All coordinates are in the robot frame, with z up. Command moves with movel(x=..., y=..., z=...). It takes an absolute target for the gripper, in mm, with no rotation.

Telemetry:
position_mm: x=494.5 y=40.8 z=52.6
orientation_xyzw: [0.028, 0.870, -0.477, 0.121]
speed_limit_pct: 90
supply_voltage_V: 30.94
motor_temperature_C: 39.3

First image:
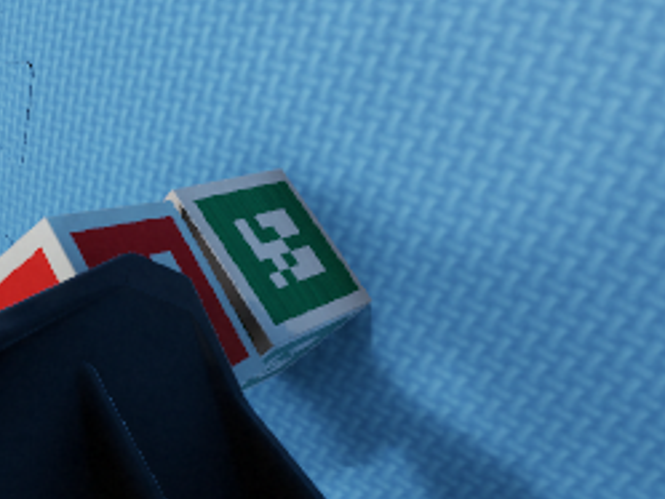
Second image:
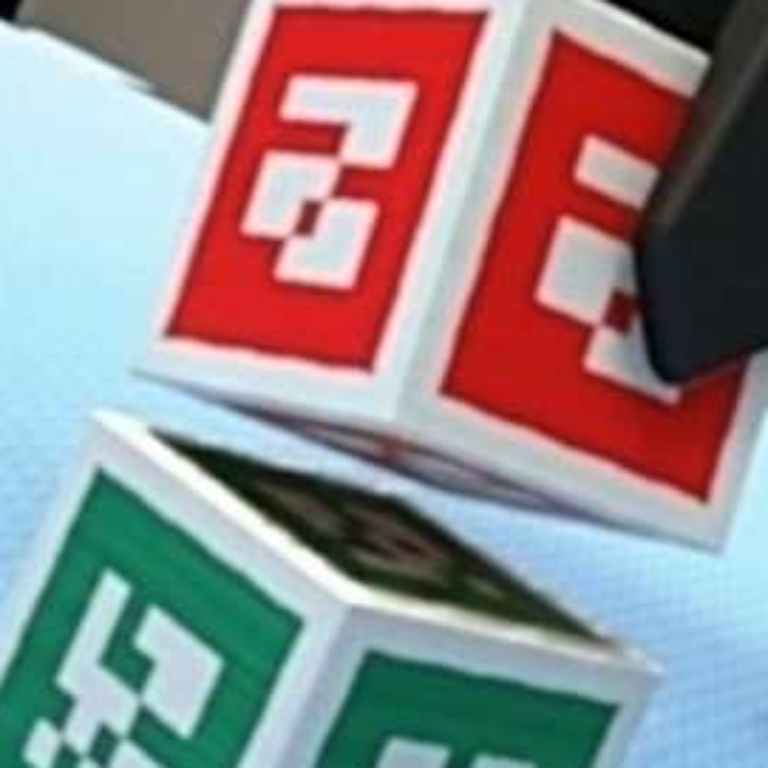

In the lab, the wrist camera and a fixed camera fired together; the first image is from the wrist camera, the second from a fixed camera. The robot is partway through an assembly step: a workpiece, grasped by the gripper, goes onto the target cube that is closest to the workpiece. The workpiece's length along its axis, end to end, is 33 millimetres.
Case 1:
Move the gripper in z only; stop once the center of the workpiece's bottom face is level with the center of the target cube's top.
movel(x=494.5, y=40.8, z=46.4)
